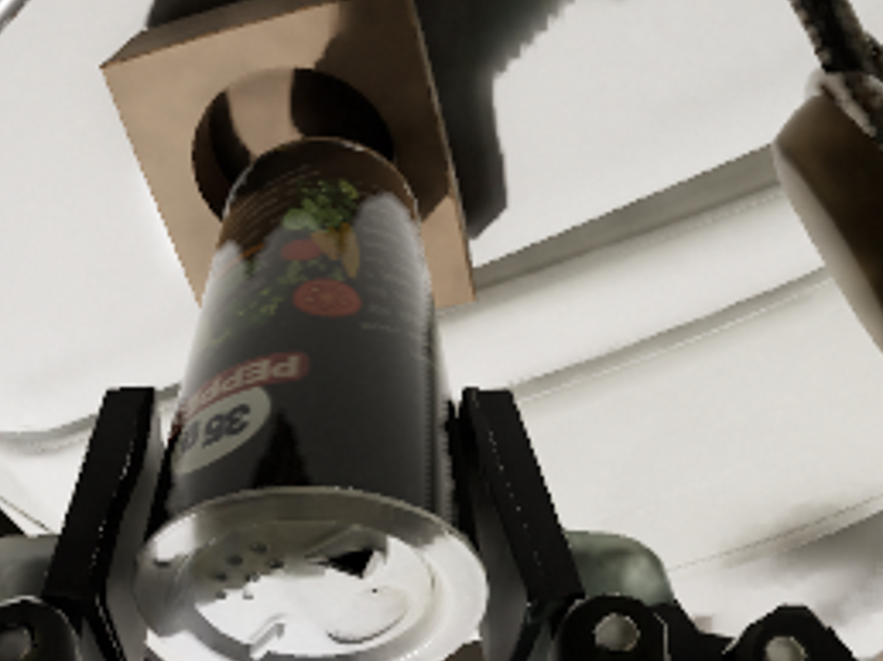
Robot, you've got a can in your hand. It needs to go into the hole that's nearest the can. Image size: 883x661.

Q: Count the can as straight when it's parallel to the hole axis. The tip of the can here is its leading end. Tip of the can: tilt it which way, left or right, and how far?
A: 4° to the right
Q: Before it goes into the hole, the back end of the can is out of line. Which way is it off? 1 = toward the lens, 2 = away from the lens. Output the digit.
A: 1
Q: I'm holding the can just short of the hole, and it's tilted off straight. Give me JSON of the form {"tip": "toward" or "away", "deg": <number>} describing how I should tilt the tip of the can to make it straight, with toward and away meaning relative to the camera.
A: {"tip": "toward", "deg": 3}
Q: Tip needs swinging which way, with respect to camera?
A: Toward the camera.
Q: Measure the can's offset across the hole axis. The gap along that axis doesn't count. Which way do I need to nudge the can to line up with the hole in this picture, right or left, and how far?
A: Left, 9.0 mm
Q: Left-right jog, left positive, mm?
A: 9.0 mm
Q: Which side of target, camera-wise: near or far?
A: Far.
